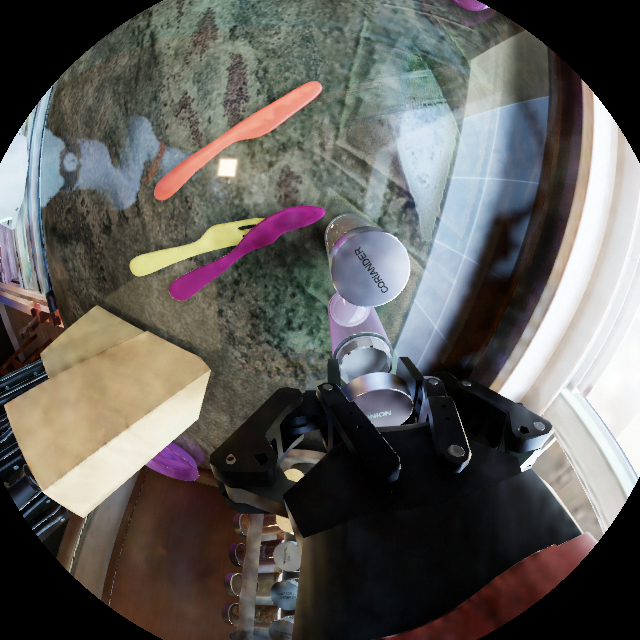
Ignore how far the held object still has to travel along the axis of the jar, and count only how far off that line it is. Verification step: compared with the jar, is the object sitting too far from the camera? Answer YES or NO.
YES
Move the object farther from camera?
No
